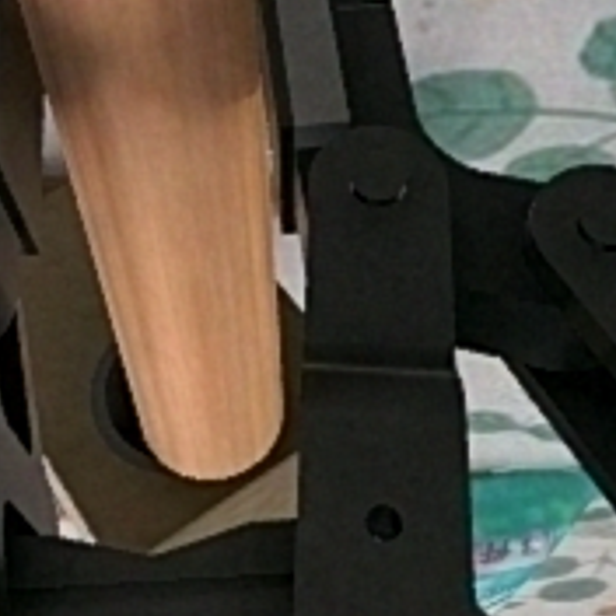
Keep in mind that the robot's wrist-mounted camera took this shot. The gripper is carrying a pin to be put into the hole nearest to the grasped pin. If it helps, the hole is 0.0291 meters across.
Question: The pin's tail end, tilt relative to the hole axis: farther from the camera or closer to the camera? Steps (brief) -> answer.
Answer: Leading end at x=211, y=412
50 mm back along its center line: x=184, y=259
If it were straight, that would be at x=185, y=266
The difference has a component of 7.5 px farther from the camera
At about 5.53 px/mm, that's 7.5 / 5.53 = 1.4 mm
Its tail end leans asin(1.4 / 50) = 2° that way, so its leading end points closer to the camera
Answer: Farther
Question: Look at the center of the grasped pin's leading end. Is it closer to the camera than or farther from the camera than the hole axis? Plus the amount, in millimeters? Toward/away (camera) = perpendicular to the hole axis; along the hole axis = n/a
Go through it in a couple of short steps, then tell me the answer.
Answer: Leading end at x=211, y=412, hole at x=179, y=388
Gap along the axis ≈ 2.8 mm
Pushed straight in, it lands at x=212, y=419
Its miss has a component of 37.4 px closer to the camera
Scale that way ≈ 4.85 px/mm
Offset = 37.4 / 4.85 = 7.7 mm
Answer: 7.7 mm closer
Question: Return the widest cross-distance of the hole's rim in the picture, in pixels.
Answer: 151
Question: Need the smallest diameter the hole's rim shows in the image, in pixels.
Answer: 137
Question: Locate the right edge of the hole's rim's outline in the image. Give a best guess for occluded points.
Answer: x=253, y=373
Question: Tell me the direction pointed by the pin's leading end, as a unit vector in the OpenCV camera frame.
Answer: [0.14, 0.66, 0.74]
